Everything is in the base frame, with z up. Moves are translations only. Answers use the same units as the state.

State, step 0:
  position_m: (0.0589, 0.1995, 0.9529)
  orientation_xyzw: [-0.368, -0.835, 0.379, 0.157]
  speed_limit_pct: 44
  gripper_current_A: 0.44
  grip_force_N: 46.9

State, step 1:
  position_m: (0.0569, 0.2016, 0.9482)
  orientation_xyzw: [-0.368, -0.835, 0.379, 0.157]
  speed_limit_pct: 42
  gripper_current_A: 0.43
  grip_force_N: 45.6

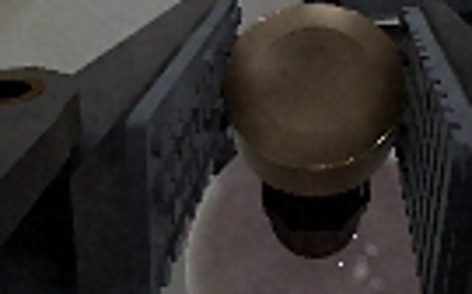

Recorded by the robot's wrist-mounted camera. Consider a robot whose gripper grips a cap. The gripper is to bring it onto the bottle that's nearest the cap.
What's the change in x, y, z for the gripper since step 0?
(-0.0020, 0.0021, -0.0047)

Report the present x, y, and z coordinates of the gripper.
(0.0569, 0.2016, 0.9482)

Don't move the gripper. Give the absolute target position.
(0.0569, 0.2016, 0.9482)
